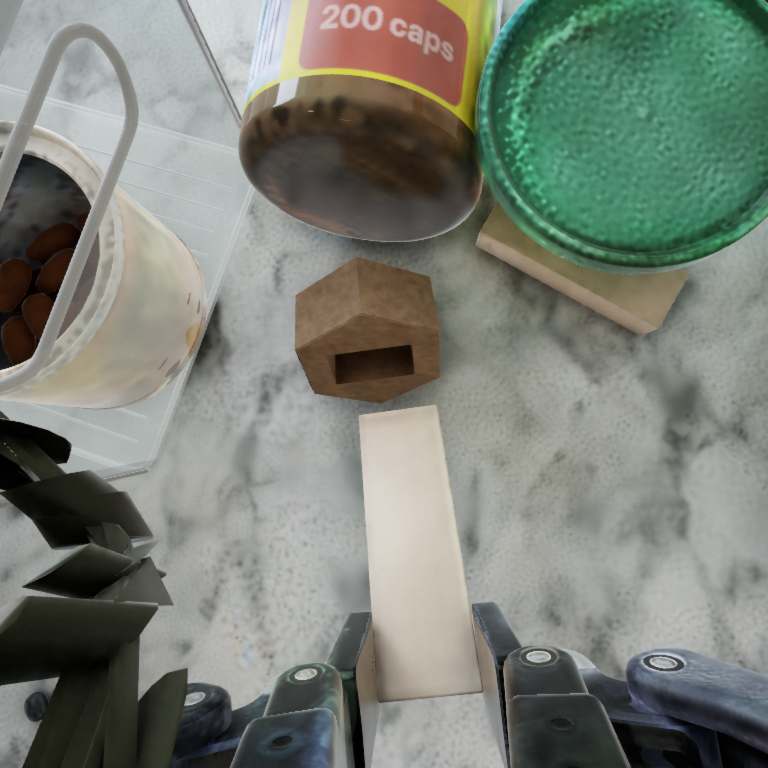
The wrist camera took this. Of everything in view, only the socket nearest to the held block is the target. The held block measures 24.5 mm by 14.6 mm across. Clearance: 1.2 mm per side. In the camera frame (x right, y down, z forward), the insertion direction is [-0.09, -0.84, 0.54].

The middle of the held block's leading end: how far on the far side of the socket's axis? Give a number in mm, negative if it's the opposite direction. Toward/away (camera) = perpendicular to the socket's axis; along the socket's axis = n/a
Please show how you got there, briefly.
Leading end at [399, 419], socket at [372, 365]
Gap along the axis ≈ 16.3 mm
Pushed straight in, it lands at [394, 377]
Its miss has a component of 14.3 px away from the camera
Scale that way ≈ 1.68 px/mm
Offset = 14.3 / 1.68 = 8.5 mm
=> 8.5
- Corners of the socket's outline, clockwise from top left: [326, 355], [412, 344], [414, 374], [336, 384]
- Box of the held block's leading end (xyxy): [358, 403, 438, 434]
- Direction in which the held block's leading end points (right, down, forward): [-0.09, -0.85, 0.53]
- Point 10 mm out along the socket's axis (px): [374, 391]
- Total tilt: 1 degree
